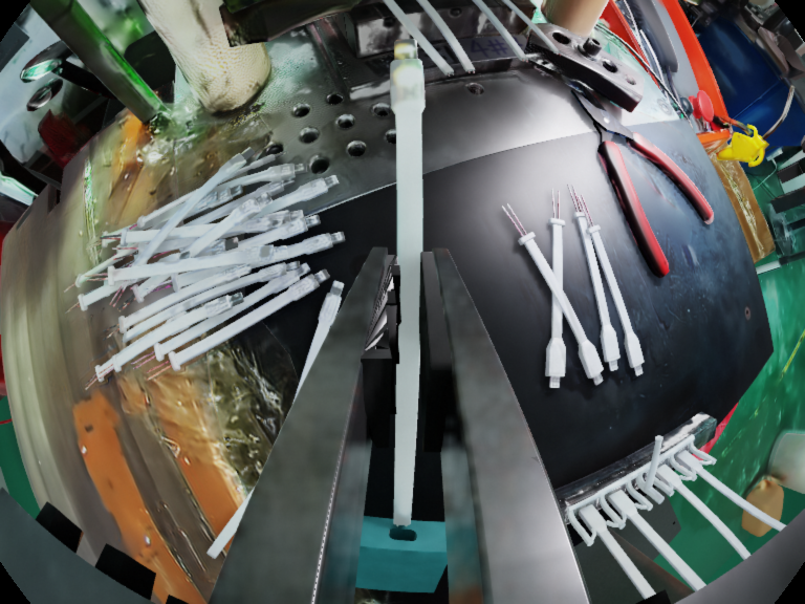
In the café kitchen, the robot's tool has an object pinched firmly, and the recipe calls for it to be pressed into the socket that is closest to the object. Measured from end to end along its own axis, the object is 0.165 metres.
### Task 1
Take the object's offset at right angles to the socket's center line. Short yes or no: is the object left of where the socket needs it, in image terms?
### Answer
Yes
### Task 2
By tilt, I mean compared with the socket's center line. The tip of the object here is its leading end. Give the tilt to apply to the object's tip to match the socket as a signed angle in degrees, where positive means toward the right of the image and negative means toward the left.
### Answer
-7°
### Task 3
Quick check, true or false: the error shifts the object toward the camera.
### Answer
False
